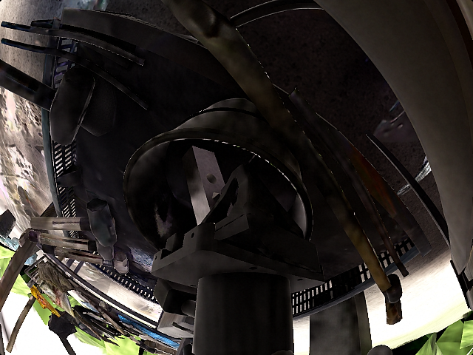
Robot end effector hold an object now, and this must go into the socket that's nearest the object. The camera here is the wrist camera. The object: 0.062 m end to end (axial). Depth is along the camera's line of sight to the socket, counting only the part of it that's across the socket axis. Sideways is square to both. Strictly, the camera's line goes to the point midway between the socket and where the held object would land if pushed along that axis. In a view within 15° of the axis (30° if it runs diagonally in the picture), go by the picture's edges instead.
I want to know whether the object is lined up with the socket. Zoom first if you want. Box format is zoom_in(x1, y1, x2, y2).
zoom_in(170, 140, 270, 240)
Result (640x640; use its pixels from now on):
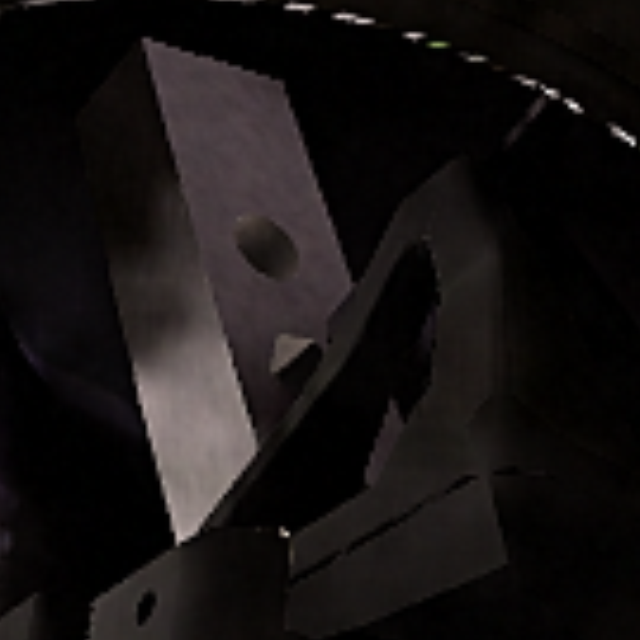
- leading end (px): (354, 349)
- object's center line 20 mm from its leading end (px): (437, 251)
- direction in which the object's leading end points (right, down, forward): [-0.61, 0.73, 0.31]
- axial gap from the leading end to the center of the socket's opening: 4.7 mm
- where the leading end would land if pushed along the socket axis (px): (335, 365)

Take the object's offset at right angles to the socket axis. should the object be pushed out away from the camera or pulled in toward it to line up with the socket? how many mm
pulled in toward the camera, 6.3 mm

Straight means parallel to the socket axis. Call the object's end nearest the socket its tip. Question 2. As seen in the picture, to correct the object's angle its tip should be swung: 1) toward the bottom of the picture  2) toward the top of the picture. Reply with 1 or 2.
2

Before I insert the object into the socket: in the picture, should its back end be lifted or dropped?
Dropped

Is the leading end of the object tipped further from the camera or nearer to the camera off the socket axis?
nearer

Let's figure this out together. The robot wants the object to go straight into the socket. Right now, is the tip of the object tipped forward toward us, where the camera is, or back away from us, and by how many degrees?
Forward toward us, 12 degrees.
